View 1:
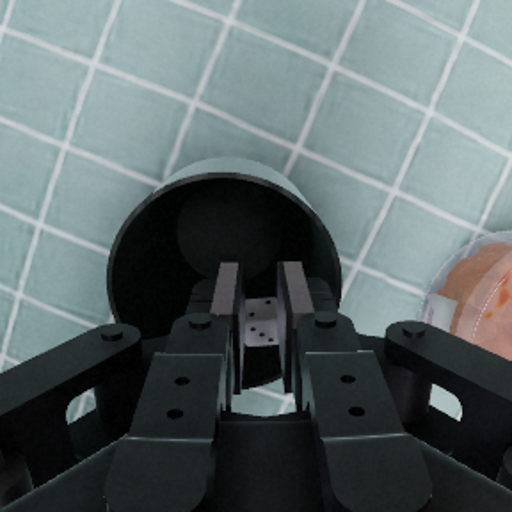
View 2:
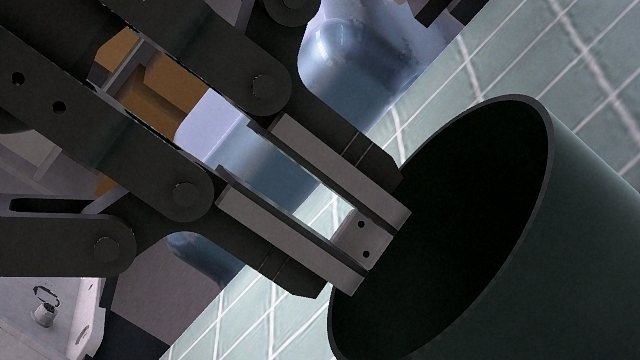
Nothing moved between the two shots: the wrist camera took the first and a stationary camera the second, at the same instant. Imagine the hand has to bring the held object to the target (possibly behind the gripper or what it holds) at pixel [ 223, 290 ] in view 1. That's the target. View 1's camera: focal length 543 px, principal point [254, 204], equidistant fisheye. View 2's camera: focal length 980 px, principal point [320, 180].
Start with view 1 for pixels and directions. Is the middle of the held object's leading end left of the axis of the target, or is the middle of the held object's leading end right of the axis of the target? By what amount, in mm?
right, 12.0 mm
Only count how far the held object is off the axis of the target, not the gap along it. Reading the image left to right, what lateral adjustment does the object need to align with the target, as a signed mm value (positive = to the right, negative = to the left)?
-12.0 mm
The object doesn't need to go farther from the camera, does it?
No, it doesn't.
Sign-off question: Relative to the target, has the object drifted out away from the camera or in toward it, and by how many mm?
Out away from the camera, 4.6 mm
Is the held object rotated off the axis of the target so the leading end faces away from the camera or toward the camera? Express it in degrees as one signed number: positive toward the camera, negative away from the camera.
17.2
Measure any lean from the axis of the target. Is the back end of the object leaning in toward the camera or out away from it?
away
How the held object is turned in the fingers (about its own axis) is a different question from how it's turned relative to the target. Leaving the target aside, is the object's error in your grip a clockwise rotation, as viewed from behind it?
No
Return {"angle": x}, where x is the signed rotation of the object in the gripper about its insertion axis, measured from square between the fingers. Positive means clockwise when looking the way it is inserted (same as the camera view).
{"angle": -4.3}
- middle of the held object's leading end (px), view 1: [261, 309]
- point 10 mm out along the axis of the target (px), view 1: [222, 302]
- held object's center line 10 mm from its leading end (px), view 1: [261, 331]
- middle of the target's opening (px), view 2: [431, 227]
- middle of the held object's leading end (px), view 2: [380, 252]
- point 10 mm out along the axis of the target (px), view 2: [399, 204]
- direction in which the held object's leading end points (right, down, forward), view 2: [0.81, 0.58, 0.03]
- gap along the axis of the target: 4.7 mm
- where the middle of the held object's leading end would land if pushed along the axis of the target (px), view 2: [394, 263]
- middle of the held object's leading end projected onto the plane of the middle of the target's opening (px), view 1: [260, 303]
